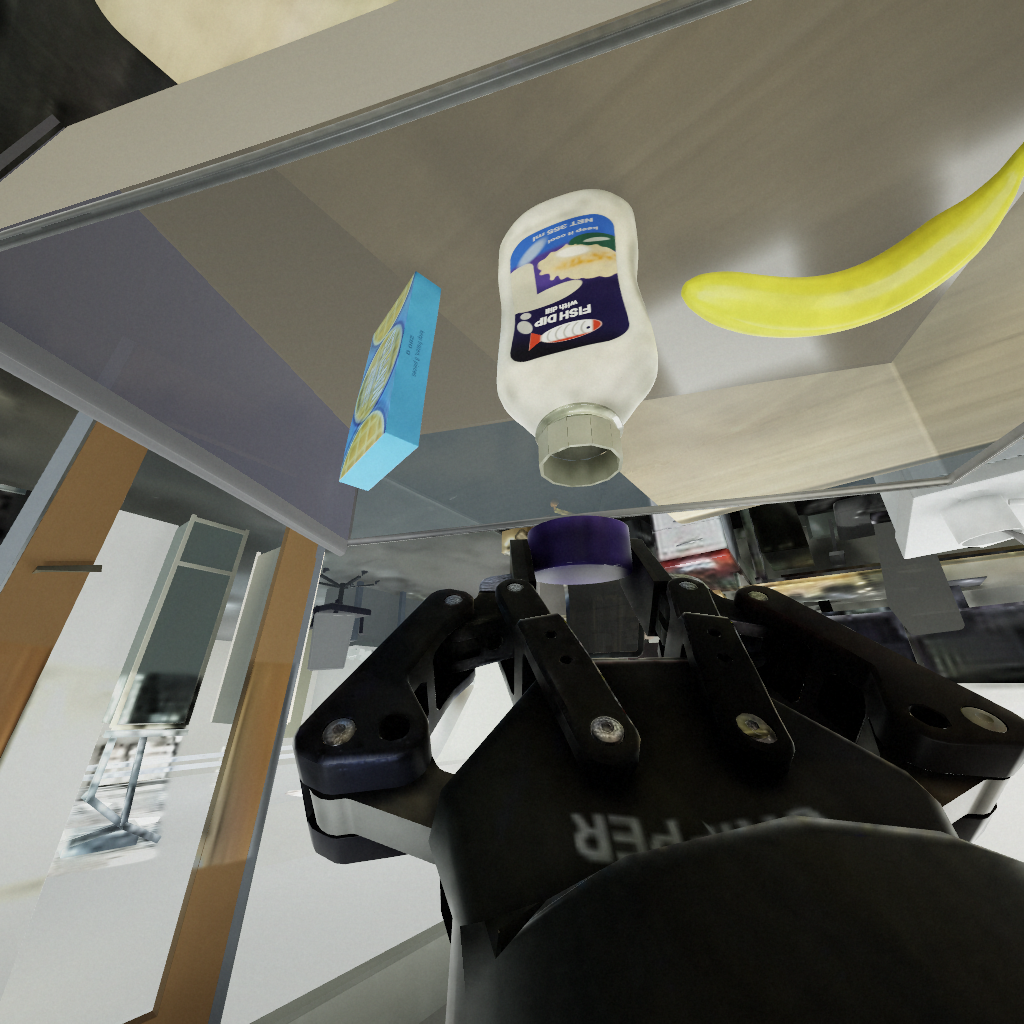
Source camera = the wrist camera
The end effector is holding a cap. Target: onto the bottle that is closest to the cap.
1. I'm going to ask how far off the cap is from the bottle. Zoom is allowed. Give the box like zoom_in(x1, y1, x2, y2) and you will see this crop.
zoom_in(430, 400, 660, 630)
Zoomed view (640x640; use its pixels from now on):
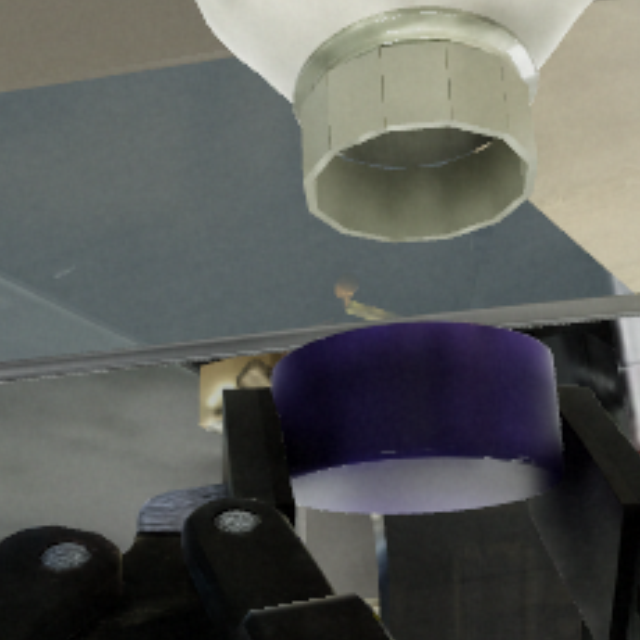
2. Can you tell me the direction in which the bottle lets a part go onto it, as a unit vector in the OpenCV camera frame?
[0.01, -0.90, 0.43]
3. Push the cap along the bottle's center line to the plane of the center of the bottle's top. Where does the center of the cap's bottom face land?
[395, 188]
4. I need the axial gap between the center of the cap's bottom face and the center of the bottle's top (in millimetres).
30
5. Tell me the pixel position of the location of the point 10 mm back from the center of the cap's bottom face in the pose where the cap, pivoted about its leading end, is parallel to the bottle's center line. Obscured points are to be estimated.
[411, 433]
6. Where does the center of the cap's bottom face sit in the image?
[407, 367]
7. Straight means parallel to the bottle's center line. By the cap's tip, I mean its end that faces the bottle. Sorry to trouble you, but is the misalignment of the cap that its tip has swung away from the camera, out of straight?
No
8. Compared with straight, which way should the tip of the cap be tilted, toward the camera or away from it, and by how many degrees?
Away from the camera, 5°
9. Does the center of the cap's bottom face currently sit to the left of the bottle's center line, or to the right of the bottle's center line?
left
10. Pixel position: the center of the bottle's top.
[419, 188]
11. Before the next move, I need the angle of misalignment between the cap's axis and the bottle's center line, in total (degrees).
5
